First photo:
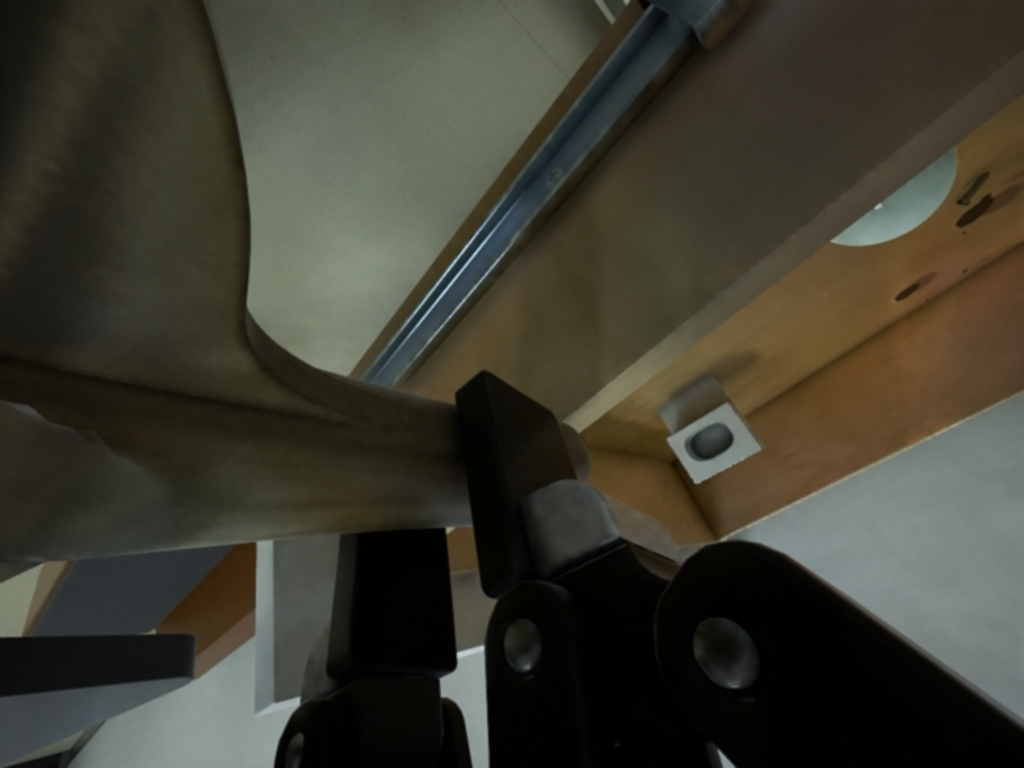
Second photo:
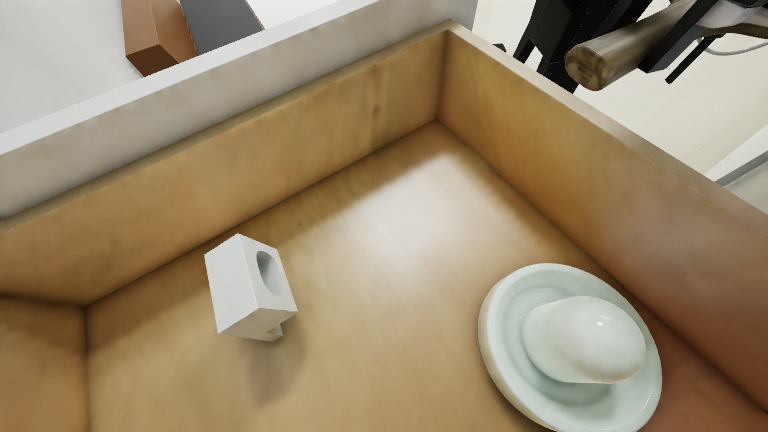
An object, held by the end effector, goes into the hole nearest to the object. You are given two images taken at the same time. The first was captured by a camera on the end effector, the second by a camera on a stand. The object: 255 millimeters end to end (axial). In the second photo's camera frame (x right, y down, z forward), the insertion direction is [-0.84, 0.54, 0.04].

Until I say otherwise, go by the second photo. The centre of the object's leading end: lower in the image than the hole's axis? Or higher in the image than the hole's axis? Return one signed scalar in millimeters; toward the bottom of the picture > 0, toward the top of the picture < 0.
-1.9
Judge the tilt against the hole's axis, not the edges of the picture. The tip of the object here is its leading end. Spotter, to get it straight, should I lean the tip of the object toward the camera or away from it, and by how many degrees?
Away from the camera, 3°
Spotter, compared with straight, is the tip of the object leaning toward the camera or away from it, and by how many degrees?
Toward the camera, 3°
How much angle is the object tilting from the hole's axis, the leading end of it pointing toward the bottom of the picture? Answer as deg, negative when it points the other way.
-7
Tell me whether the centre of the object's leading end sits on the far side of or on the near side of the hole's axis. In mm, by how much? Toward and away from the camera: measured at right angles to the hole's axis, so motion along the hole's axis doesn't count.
far side, 2.4 mm
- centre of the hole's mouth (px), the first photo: (708, 441)
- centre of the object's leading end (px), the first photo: (537, 474)
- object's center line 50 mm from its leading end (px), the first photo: (393, 463)
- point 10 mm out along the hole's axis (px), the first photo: (705, 442)
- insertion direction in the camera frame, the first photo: [0.56, 0.08, 0.83]
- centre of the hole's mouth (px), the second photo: (270, 272)
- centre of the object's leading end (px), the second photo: (584, 69)
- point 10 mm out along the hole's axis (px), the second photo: (283, 264)
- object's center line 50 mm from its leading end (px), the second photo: (655, 35)
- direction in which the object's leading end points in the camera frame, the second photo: [-0.90, 0.43, -0.02]
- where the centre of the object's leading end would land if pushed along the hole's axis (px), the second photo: (270, 269)
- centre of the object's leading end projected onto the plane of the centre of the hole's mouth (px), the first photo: (703, 442)
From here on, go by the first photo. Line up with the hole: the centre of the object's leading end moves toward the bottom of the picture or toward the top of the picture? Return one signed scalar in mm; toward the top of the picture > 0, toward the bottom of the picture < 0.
+0.5
